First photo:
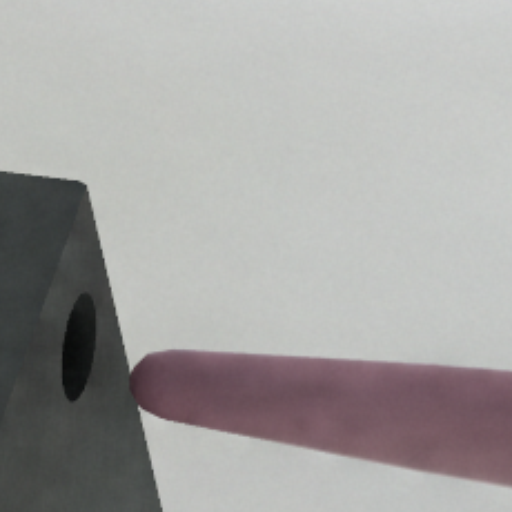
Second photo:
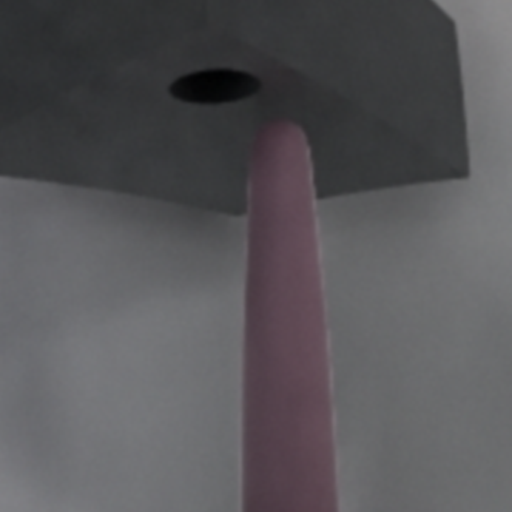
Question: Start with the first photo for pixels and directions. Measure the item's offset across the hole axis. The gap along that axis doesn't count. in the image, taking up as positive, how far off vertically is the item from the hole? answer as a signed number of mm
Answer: -2.0 mm
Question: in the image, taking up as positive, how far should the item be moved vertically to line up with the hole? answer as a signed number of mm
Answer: +2.0 mm
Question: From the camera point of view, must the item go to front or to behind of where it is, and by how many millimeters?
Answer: To front, 6.8 mm
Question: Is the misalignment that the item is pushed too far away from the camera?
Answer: Yes
